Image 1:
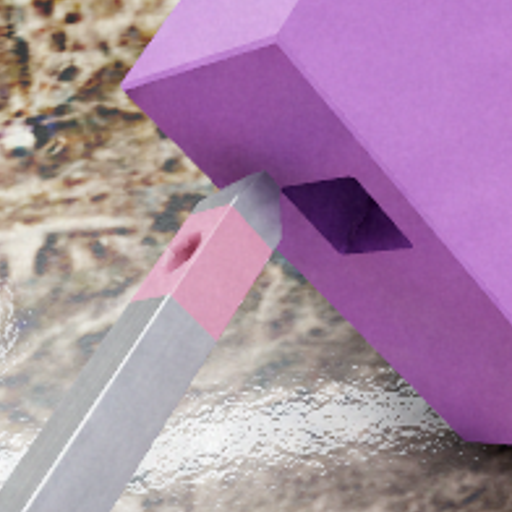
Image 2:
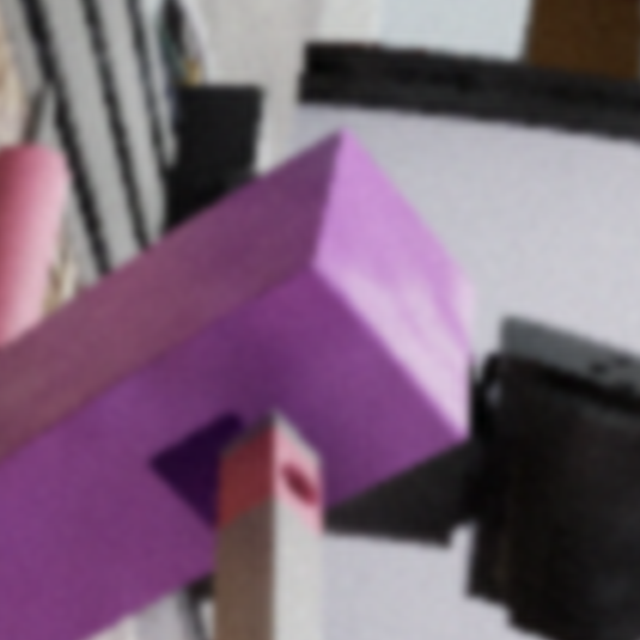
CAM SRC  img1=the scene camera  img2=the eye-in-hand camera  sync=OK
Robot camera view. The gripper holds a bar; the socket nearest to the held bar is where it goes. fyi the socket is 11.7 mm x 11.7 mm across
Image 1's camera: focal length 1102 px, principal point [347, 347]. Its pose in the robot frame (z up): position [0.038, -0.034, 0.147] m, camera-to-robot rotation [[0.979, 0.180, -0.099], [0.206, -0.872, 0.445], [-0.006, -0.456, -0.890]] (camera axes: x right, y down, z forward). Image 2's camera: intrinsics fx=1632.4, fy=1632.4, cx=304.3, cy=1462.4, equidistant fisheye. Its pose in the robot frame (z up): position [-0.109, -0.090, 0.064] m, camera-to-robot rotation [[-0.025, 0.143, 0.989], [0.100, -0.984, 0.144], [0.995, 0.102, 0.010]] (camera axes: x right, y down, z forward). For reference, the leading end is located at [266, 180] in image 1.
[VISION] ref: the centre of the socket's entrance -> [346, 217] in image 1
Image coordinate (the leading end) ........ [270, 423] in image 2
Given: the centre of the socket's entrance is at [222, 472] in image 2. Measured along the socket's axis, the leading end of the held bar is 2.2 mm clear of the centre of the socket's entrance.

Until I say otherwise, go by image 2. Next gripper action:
Tilt the bar's back end 5° to the left, pivoting on its leading end. Turn it 2° clockwise, as seen from its back end. Shift the bar 0.37 cm to the left and 0.89 cm away from the viewer. Then guide it straight in.
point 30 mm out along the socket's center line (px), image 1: [219, 451]
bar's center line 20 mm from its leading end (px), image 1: [172, 322]
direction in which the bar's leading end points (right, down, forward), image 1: [0.42, -0.76, 0.50]
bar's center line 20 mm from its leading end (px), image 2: [268, 535]
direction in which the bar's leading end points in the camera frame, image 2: [0.00, -0.93, 0.36]
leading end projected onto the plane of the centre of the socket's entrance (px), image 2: [272, 412]
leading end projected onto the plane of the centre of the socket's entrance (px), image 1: [275, 164]
